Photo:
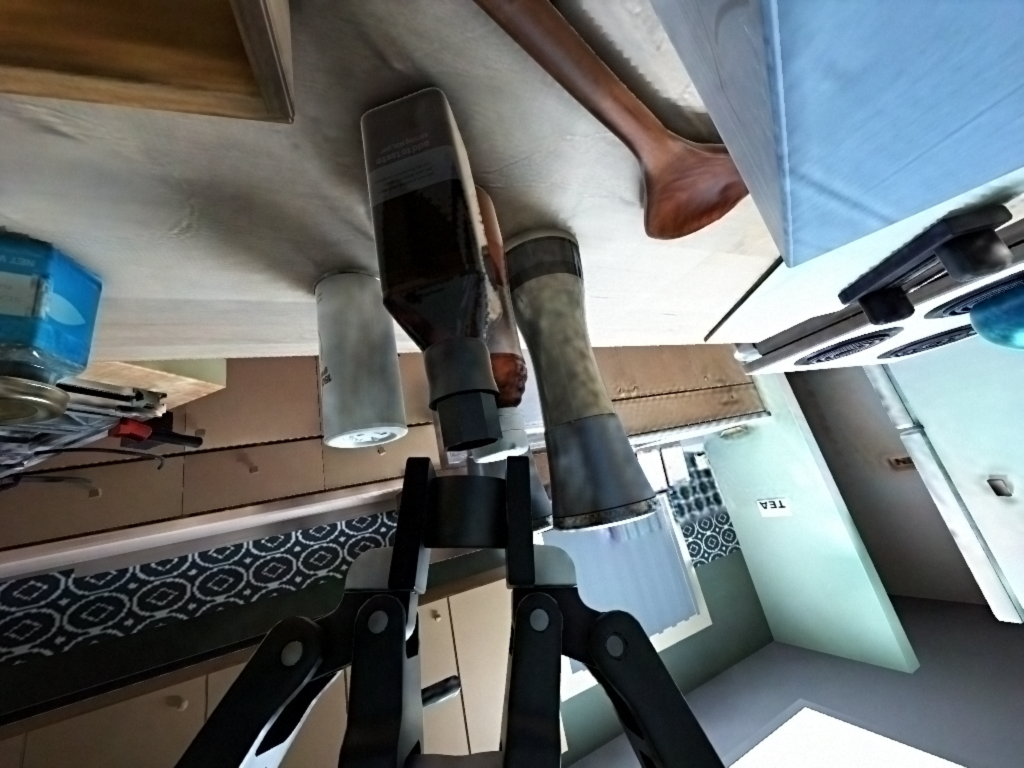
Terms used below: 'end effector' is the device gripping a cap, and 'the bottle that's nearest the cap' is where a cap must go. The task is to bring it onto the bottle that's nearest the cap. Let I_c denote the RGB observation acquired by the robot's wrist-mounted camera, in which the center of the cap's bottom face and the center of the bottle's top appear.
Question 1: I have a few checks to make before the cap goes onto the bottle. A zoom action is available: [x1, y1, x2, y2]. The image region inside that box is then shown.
[360, 400, 560, 600]
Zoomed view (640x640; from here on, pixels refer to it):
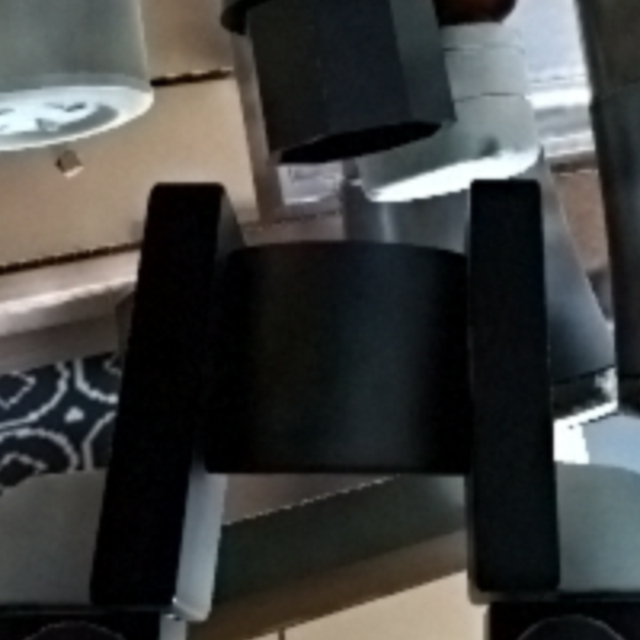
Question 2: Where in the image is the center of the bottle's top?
(360, 143)
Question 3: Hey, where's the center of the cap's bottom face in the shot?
(352, 261)
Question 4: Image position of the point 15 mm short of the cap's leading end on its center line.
(344, 416)
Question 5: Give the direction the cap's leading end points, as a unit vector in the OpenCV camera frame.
[0.01, -0.92, 0.40]
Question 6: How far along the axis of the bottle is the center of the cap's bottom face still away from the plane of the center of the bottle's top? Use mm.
12.2 mm
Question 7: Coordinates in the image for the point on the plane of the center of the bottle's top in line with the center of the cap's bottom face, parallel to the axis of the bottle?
(332, 146)
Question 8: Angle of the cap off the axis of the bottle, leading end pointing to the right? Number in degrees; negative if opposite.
13
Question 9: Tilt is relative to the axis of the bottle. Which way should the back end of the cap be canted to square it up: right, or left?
It should be canted right.
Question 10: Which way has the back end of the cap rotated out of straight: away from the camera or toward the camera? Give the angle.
Toward the camera, 5°
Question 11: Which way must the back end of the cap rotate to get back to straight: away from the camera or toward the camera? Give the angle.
Away from the camera, 5°
